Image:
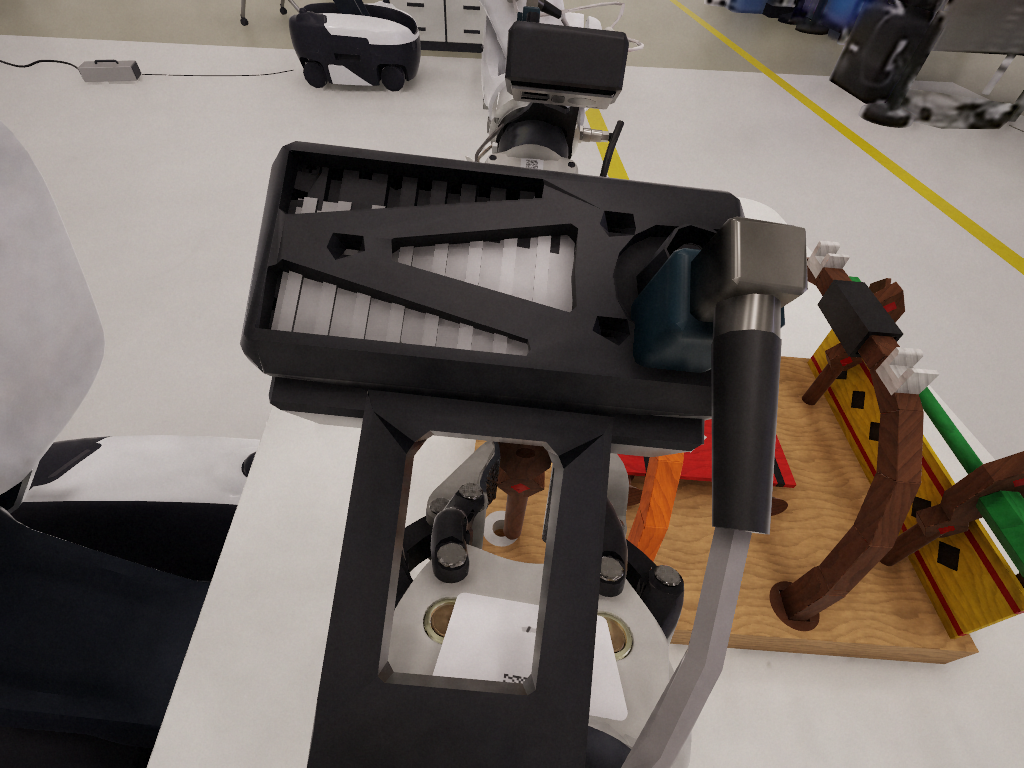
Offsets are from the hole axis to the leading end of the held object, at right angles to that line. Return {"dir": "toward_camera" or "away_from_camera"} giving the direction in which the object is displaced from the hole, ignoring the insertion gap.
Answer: {"dir": "toward_camera"}
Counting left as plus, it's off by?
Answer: -6.8 mm
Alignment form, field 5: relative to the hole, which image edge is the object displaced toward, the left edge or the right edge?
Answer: Right edge
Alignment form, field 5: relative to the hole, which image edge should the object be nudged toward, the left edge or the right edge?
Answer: Left edge
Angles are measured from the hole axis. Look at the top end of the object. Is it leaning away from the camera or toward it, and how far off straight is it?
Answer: Toward the camera, 5 degrees
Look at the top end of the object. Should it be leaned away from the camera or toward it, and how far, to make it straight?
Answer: Away from the camera, 5 degrees
